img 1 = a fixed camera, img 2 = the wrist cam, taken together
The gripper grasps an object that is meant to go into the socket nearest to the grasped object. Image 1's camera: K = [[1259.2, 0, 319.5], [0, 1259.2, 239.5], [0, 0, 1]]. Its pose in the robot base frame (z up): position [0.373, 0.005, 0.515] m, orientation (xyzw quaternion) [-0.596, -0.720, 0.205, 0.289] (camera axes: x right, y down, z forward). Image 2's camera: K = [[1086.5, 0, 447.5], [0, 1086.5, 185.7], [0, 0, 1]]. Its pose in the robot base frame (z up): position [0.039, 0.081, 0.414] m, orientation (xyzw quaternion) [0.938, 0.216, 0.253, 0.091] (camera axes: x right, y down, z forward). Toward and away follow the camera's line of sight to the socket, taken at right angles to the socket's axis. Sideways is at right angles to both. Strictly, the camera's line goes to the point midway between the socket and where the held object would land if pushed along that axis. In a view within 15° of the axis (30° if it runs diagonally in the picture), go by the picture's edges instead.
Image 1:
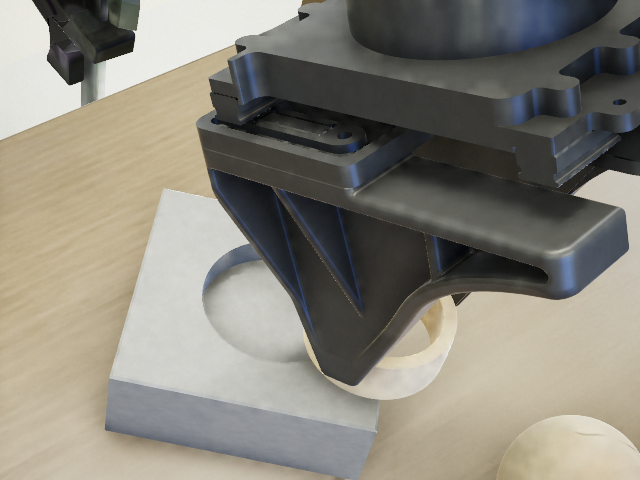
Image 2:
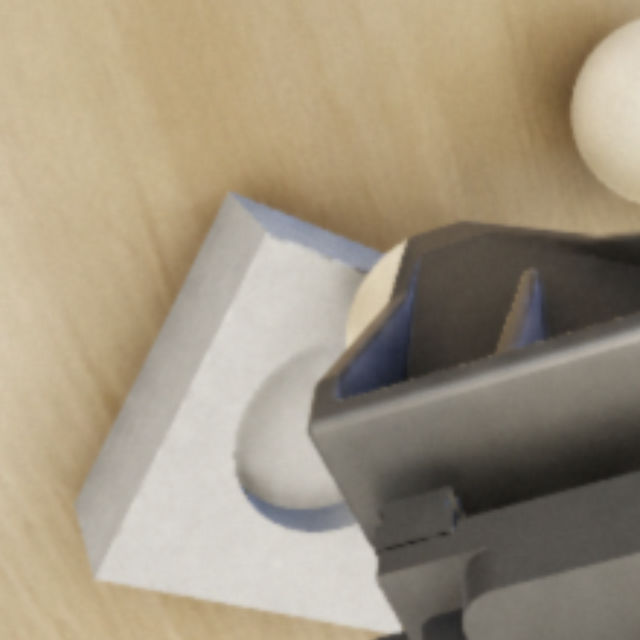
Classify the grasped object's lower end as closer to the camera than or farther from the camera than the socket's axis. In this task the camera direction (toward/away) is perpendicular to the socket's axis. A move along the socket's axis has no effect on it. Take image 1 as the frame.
closer

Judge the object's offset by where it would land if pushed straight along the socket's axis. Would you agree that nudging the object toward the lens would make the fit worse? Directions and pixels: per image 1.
Yes

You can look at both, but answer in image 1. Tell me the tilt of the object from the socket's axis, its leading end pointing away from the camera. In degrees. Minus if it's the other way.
-1

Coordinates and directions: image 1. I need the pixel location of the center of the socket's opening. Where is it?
(277, 299)

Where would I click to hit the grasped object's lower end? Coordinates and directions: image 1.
(373, 339)

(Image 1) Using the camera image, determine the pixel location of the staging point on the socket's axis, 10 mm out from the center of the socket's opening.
(282, 277)

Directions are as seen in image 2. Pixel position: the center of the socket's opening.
(341, 435)

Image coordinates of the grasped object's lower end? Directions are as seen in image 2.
(441, 323)

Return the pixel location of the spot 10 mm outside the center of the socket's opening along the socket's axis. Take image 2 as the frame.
(359, 460)

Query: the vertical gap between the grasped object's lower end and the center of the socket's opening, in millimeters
1.4

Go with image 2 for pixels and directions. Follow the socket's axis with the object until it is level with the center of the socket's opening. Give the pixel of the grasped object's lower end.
(438, 320)

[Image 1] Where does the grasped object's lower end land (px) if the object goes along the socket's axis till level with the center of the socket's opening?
(372, 342)
